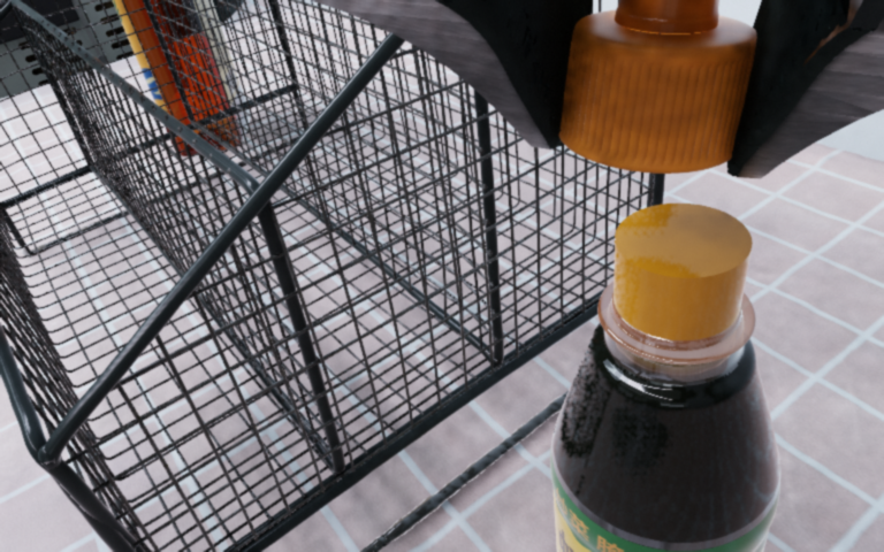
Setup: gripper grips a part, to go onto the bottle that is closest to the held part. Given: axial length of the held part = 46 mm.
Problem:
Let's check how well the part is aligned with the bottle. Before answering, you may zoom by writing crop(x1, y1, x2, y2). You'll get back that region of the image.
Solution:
crop(490, 30, 870, 410)
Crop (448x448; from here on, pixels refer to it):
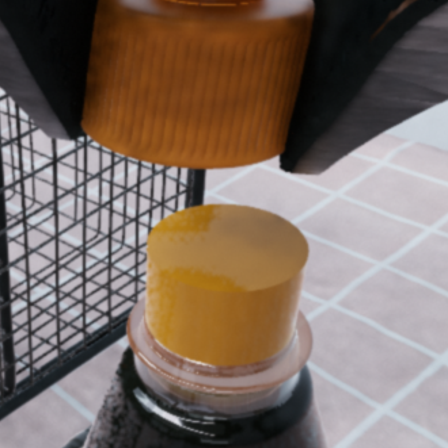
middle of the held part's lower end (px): (183, 127)
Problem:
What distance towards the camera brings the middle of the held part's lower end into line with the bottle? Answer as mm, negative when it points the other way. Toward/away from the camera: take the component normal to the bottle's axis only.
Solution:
1.8
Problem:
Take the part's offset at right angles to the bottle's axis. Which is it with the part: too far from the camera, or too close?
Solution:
Too far from the camera, 1.8 mm.
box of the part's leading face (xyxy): [79, 93, 291, 170]
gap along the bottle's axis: 20.4 mm
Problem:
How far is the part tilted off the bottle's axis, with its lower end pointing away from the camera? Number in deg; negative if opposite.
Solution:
-7
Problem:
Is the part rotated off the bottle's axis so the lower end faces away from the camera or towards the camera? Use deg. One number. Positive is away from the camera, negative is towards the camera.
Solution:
-7
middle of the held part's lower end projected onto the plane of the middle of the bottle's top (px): (177, 236)
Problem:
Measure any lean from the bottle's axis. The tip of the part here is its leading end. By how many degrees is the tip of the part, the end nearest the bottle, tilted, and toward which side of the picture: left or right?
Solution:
6° to the left
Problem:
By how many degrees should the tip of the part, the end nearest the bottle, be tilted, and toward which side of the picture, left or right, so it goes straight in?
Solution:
6° to the right
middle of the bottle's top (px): (225, 244)
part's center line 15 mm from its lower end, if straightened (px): (187, 33)
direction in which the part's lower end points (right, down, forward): [0.01, 0.84, 0.54]
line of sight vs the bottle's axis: 55 degrees
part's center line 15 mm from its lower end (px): (199, 29)
